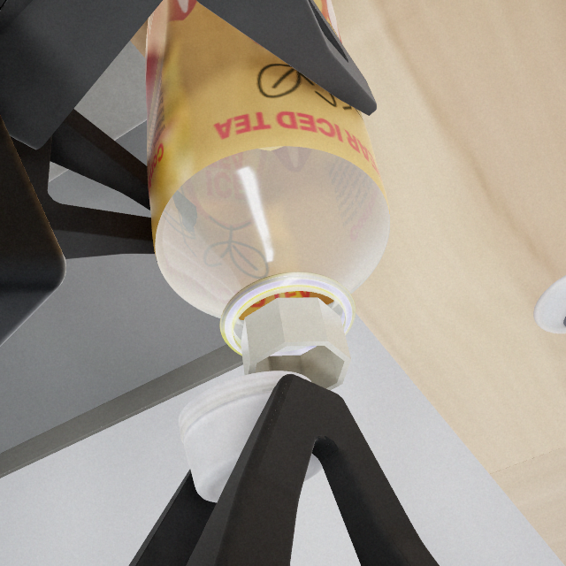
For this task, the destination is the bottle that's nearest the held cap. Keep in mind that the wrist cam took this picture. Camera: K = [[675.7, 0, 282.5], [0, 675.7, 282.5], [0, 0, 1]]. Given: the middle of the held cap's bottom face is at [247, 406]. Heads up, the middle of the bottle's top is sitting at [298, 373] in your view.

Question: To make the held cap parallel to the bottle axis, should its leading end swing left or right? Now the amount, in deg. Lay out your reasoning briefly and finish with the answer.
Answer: Leading end at [247, 406]
10 mm back along its center line: [258, 449]
If it were straight, that would be at [252, 448]
The difference has a component of 6.3 px right
At about 4.86 px/mm, that's 6.3 / 4.86 = 1.3 mm
Its back end leans asin(1.3 / 10) = 7° that way, so its leading end points left
Final answer: right, 7°
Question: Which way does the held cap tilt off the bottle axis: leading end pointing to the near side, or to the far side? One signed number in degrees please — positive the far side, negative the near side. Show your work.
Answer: Leading end at [247, 406]
10 mm back along its center line: [258, 449]
If it were straight, that would be at [252, 448]
The difference has a component of 3.8 px to the far side
At about 2.44 px/mm, that's 3.8 / 2.44 = 1.6 mm
Its back end leans asin(1.6 / 10) = 9° that way, so its leading end points to the near side
Final answer: -9
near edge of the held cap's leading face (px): [241, 375]
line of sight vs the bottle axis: 55°
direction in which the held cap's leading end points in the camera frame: [-0.27, -0.79, 0.54]
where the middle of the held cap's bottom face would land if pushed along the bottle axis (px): [244, 384]
